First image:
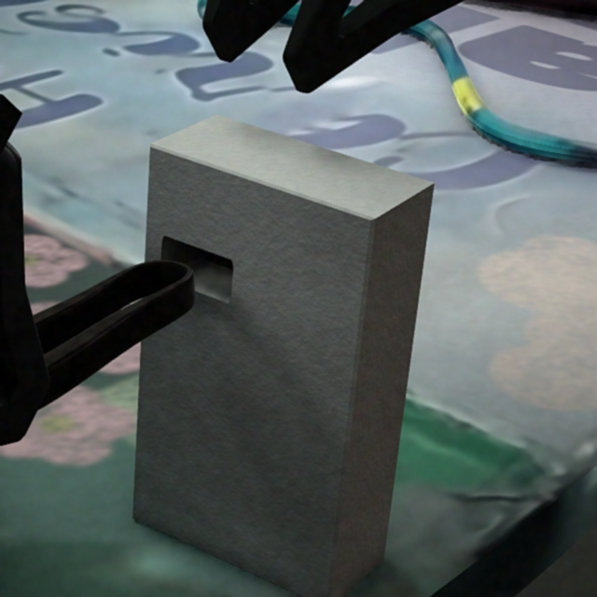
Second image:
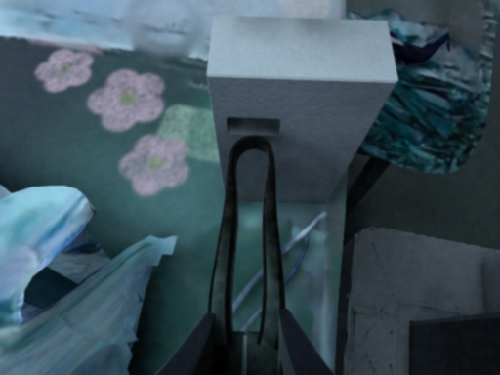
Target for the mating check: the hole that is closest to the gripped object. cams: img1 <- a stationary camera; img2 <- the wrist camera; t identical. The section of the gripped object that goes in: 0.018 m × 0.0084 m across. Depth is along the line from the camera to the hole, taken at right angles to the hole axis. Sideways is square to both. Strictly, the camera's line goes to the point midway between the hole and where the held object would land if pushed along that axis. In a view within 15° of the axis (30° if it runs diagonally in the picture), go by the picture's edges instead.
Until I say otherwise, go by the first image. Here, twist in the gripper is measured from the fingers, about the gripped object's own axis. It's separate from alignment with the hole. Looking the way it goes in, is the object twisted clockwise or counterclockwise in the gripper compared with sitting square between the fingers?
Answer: It's twisted counterclockwise in the gripper.
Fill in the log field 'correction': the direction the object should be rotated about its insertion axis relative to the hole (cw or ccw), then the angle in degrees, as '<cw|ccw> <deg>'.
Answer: cw 7.0
